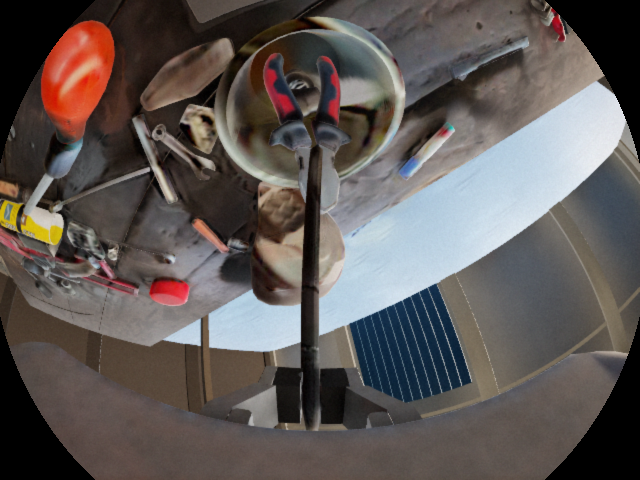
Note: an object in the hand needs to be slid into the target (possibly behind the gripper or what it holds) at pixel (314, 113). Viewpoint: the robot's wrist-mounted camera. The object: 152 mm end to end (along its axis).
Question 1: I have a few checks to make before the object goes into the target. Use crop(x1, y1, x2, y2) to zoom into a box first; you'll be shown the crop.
crop(170, 0, 490, 320)
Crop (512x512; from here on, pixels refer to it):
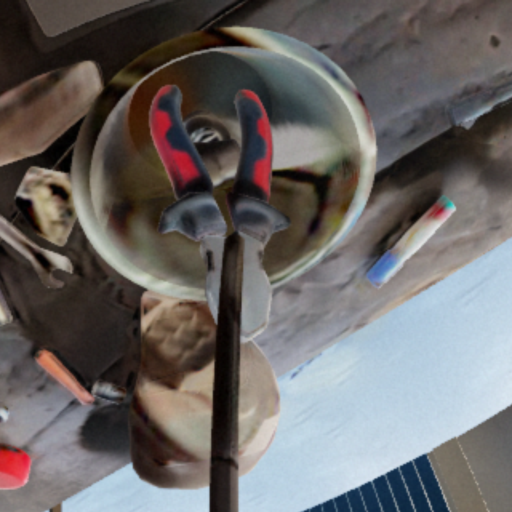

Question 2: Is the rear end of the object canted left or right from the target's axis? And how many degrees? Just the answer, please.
14.7° left

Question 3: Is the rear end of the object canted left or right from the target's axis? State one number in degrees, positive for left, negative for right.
14.7

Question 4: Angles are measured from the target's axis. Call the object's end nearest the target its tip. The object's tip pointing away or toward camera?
toward

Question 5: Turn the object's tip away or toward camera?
away

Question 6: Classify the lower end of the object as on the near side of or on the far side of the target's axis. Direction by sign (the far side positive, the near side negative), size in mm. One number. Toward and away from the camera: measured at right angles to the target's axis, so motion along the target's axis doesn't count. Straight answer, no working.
21.8

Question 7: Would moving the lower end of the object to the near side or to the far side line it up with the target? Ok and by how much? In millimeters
21.8 mm to the near side
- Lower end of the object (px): (234, 241)
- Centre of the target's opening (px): (231, 182)
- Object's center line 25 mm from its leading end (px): (232, 294)
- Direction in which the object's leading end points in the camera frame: [0.01, -0.92, 0.40]
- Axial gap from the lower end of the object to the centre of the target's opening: 4.0 mm
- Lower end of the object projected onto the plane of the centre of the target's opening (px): (232, 236)
